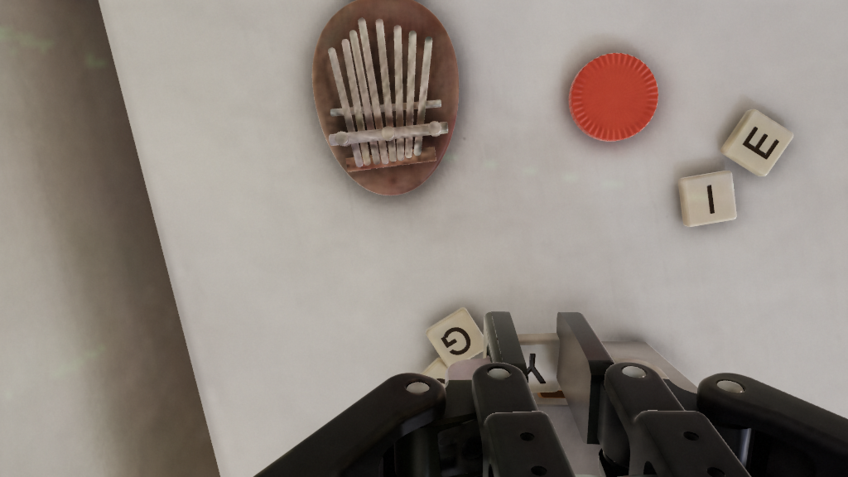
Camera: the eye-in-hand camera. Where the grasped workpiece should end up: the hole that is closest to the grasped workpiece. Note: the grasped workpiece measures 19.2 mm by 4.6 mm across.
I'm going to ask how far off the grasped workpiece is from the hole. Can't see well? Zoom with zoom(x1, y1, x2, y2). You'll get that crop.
zoom(360, 210, 620, 470)
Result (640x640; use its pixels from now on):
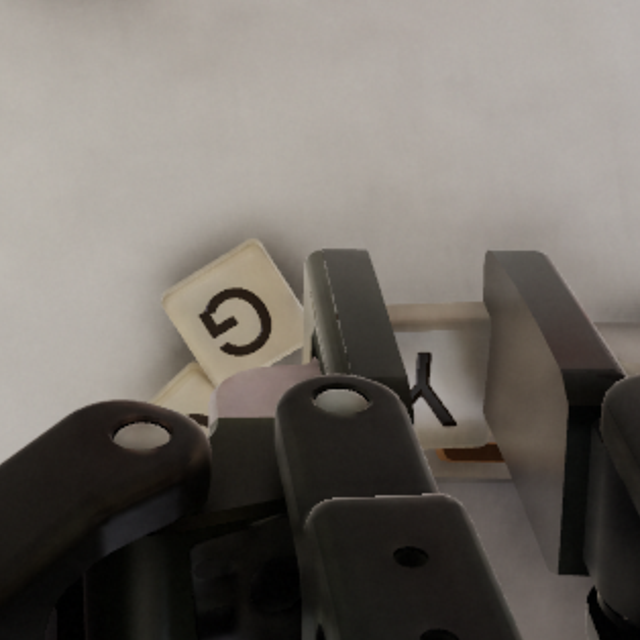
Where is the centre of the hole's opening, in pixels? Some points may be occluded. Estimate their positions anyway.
[525, 452]
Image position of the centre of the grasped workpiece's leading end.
[411, 441]
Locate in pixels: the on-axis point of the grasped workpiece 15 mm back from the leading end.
[418, 341]
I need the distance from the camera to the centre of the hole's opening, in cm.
18.9 cm
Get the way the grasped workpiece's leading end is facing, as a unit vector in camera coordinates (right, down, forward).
[0.01, 0.92, 0.39]
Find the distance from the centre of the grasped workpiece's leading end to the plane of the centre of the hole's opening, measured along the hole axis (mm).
1.6 mm
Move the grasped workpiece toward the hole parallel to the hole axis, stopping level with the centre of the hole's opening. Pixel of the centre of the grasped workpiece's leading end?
[411, 454]
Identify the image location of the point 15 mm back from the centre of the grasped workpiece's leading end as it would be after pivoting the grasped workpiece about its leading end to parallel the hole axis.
[413, 326]
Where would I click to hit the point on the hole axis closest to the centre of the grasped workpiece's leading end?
[525, 440]
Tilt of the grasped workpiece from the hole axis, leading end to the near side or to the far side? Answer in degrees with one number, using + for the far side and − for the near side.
+15
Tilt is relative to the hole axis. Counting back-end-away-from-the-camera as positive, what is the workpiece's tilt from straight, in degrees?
-15 degrees
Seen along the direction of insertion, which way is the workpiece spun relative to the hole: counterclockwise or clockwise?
It's spun counterclockwise.
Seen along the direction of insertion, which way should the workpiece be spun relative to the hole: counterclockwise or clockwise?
It should be spun clockwise.
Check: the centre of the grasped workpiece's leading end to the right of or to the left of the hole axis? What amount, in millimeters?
left, 14.1 mm
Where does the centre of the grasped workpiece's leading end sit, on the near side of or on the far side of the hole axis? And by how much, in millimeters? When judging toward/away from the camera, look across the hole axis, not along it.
near side, 3.5 mm
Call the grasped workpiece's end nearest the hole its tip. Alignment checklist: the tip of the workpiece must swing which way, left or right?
right
